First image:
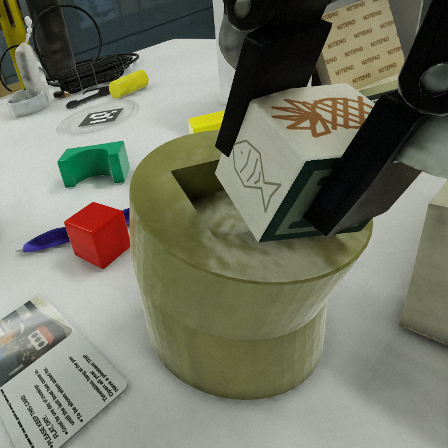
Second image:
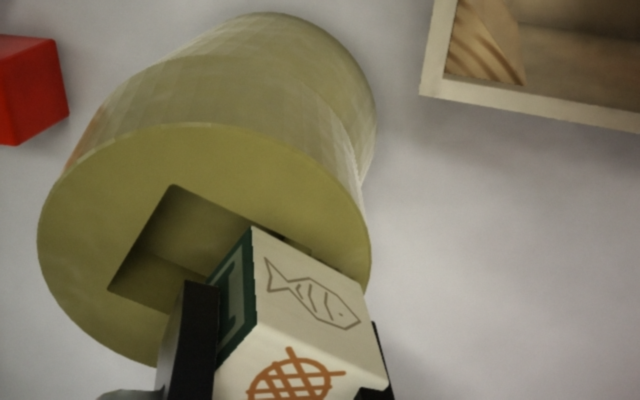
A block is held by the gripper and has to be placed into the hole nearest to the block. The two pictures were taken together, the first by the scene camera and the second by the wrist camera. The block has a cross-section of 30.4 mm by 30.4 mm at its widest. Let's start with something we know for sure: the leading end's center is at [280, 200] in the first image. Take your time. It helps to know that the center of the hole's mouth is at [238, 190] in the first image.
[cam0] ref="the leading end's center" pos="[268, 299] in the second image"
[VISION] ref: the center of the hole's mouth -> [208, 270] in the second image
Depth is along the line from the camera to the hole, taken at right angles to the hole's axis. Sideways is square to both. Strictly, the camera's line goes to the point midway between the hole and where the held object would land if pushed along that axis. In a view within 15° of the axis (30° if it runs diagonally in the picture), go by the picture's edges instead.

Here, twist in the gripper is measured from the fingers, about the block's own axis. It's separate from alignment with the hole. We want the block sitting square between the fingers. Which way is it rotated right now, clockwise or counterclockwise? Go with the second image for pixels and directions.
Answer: Right now it's rotated clockwise, by 14.9°.
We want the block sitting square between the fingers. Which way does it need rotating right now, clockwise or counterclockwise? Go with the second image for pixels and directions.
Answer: It needs rotating counterclockwise, by 14.9°.
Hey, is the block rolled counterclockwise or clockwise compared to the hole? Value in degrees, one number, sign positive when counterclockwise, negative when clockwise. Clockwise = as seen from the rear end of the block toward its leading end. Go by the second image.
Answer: -4.7
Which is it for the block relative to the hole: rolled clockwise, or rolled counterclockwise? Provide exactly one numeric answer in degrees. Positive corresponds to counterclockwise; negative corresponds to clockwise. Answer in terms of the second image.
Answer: -4.7
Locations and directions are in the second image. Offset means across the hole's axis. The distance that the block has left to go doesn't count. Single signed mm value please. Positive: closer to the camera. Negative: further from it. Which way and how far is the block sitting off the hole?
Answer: -2
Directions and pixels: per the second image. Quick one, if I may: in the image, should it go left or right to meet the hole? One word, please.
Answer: left
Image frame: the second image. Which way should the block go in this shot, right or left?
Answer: It should go left.
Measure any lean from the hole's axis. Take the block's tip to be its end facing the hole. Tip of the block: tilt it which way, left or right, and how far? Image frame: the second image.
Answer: 4.0° to the right
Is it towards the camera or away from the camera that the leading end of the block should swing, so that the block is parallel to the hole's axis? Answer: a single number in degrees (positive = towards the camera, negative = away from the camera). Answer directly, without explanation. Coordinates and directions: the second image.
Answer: 4.1
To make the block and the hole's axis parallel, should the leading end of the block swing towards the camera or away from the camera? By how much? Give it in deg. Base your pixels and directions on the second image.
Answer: towards, 4.1 deg
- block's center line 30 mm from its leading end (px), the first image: [327, 118]
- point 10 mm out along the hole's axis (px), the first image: [244, 168]
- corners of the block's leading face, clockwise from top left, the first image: [213, 173], [299, 164], [361, 232], [257, 244]
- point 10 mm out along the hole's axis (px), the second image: [203, 300]
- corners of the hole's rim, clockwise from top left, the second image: [170, 182], [313, 250], [238, 342], [105, 290]
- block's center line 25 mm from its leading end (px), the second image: [275, 385]
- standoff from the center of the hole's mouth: 7 mm
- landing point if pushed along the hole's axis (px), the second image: [269, 280]
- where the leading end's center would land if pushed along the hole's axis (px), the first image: [274, 214]
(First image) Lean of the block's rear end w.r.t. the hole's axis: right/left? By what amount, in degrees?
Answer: right, 5.3 deg
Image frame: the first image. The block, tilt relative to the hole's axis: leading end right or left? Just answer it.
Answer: left
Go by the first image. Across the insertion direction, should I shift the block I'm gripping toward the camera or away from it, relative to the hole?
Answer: I should shift it away from the camera.
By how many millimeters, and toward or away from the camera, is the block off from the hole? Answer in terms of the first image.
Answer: 7 mm toward the camera.
